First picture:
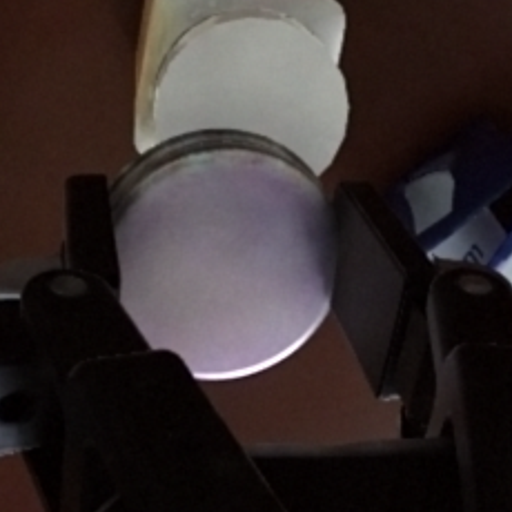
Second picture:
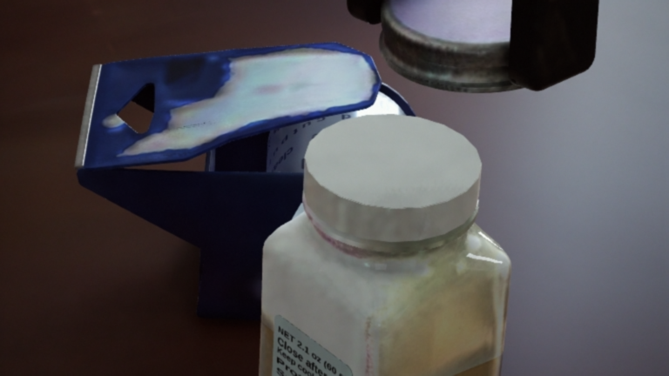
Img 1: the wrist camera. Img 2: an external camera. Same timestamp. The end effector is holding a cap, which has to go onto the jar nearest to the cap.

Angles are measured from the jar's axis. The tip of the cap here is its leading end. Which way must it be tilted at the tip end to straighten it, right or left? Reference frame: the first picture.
right
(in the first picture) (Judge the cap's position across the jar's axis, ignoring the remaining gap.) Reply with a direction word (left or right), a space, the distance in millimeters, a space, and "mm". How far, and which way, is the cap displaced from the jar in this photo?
left 13.4 mm
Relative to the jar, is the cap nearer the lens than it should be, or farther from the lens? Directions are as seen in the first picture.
Farther
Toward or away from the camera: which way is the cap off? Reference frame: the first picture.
Away from the camera
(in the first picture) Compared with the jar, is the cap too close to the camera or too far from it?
Too far
